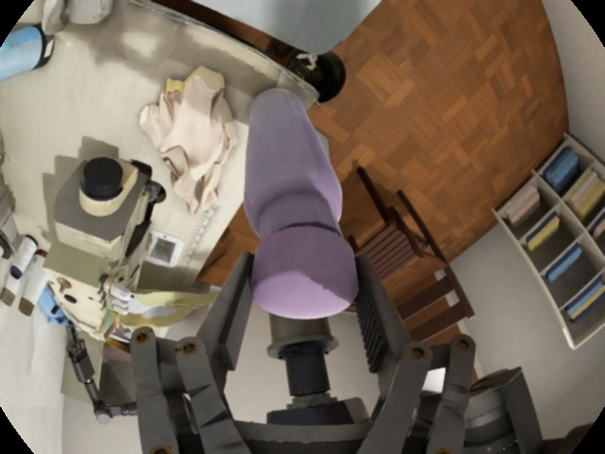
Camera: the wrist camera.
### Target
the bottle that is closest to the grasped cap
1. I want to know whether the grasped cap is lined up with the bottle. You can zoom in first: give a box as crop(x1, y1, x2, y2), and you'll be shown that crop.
crop(230, 170, 410, 350)
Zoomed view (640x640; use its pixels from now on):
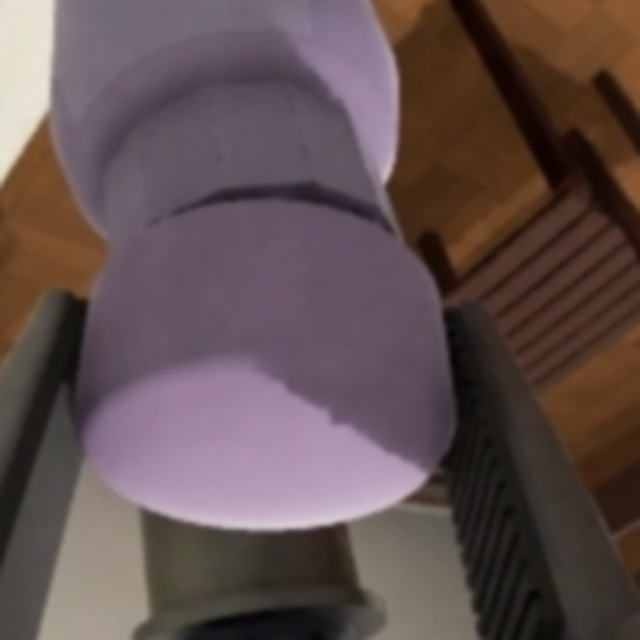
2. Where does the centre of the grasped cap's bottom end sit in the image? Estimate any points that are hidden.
x=264, y=315
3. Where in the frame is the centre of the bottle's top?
x=259, y=289
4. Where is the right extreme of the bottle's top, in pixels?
x=406, y=260
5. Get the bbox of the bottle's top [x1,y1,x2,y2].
[109, 183, 404, 371]
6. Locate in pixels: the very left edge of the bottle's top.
x=111, y=317
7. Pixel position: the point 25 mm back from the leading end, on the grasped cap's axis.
x=264, y=455
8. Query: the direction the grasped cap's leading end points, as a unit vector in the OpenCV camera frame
[0.01, -0.73, 0.68]
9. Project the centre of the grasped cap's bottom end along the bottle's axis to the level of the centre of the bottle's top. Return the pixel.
x=259, y=290
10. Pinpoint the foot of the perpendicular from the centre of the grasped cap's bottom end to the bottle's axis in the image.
x=264, y=314
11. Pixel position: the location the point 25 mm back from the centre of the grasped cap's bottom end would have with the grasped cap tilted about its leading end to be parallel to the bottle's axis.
x=291, y=453
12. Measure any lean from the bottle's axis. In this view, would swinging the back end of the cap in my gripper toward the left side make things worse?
Yes
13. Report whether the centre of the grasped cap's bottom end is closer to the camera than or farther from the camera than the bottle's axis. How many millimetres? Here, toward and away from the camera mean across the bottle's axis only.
farther, 0.3 mm
